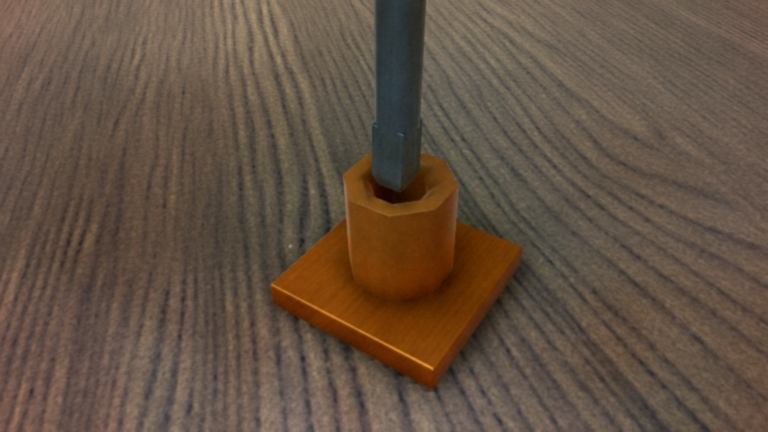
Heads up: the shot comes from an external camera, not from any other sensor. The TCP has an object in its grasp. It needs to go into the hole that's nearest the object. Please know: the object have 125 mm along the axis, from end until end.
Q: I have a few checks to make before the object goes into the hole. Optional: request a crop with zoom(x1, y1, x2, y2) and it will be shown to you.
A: zoom(310, 50, 550, 290)
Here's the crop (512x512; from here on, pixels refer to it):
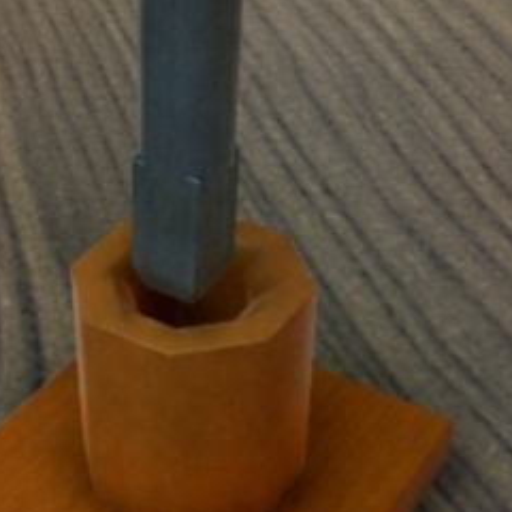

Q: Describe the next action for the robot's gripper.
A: Shift the object 6 mm away from the viewer. Then guide it straight in.

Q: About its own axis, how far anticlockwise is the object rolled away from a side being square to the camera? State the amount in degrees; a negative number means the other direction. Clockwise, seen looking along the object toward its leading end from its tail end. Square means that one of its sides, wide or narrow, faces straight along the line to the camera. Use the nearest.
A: -31
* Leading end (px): (183,282)
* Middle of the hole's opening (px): (191,275)
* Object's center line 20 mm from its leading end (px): (186,116)
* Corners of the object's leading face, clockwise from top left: (138,288), (173,256), (228,277), (194,310)
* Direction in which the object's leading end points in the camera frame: [0.00, 0.77, 0.64]
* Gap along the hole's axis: 3 mm
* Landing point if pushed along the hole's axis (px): (183,306)
